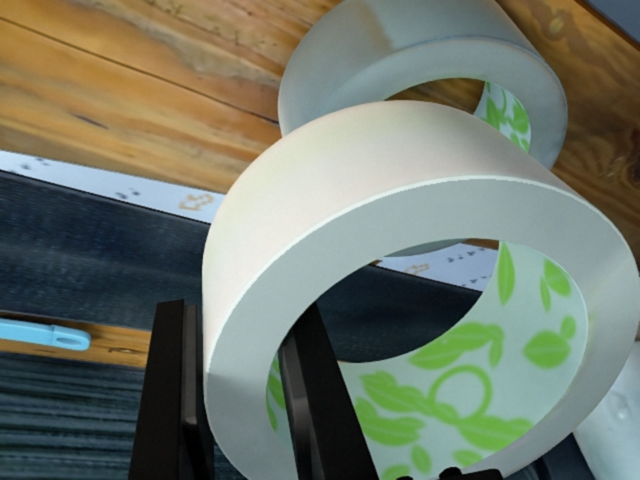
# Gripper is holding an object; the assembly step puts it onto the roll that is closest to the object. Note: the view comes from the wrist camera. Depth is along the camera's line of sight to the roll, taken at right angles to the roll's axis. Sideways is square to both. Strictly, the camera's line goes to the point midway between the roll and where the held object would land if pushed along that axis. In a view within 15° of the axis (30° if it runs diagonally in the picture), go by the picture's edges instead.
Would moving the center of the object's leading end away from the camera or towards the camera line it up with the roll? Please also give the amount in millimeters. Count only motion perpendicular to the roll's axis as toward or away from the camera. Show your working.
Leading end at [378, 269], roll at [430, 167]
Gap along the axis ≈ 48.6 mm
Pushed straight on, it lands at [346, 164]
Its miss has a component of 33.9 px towards the camera
Scale that way ≈ 1.93 px/mm
Offset = 33.9 / 1.93 = 17.6 mm
=> 17.6 mm away
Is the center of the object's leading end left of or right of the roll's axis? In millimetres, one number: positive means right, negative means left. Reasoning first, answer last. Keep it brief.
Leading end at [378, 269], roll at [430, 167]
Gap along the axis ≈ 48.6 mm
Pushed straight on, it lands at [346, 164]
Its miss has a component of 76.8 px left
Scale that way ≈ 2.74 px/mm
Offset = 76.8 / 2.74 = 28.0 mm
=> -28.0
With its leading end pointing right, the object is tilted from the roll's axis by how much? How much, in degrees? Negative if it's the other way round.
-7
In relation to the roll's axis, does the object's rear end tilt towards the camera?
yes
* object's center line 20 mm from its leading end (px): [398, 310]
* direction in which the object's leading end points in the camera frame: [-0.18, -0.52, 0.83]
